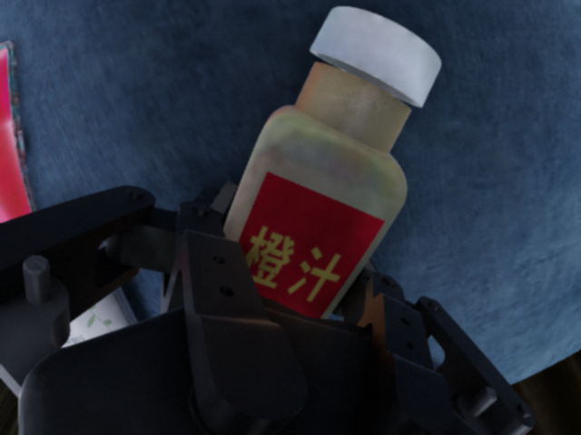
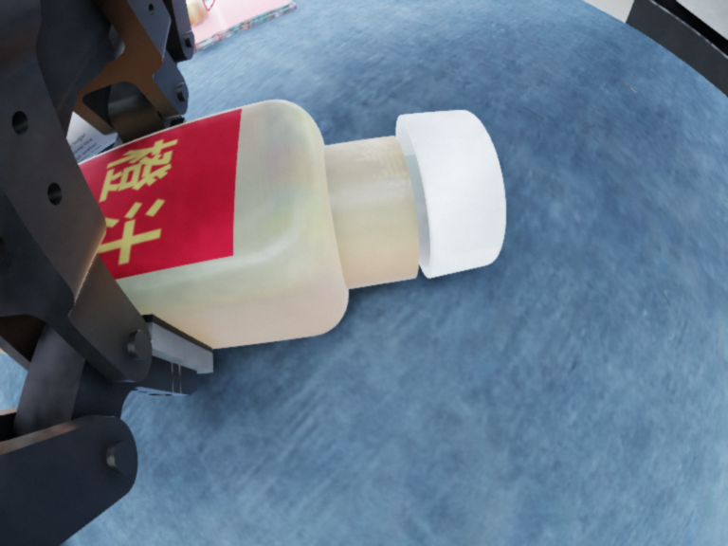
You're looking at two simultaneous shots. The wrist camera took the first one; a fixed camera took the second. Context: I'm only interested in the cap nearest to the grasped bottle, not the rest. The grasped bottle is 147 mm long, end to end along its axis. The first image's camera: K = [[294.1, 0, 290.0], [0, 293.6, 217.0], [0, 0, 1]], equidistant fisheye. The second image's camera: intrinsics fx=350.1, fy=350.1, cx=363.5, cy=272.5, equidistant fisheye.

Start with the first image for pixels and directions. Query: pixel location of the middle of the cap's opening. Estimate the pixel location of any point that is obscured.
(366, 77)
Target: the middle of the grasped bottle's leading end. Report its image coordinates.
(363, 85)
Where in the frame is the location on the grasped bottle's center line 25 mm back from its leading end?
(330, 151)
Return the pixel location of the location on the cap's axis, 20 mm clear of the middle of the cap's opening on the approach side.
(338, 131)
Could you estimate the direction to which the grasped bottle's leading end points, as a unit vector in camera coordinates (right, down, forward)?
[0.40, -0.82, -0.41]
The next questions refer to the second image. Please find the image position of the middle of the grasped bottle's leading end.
(402, 207)
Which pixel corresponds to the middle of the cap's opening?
(412, 197)
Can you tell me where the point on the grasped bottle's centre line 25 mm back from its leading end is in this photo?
(300, 223)
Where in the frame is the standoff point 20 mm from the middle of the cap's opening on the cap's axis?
(330, 211)
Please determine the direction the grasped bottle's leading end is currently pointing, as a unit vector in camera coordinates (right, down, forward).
[0.99, -0.16, 0.01]
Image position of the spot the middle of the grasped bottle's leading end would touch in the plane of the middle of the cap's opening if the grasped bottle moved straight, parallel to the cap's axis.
(413, 205)
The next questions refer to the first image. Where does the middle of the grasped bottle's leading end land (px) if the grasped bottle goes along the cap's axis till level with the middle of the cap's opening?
(366, 78)
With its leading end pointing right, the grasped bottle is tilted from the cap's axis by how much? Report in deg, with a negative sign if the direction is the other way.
-0.7
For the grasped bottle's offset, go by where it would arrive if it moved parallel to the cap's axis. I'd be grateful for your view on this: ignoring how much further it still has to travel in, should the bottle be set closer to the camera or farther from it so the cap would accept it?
closer
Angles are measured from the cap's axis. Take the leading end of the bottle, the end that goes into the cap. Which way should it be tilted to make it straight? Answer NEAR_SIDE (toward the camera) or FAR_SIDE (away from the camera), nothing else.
NEAR_SIDE
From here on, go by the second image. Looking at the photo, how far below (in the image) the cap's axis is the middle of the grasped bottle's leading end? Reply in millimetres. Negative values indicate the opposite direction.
2.1
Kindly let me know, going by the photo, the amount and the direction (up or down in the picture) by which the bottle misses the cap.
Down, 2.1 mm
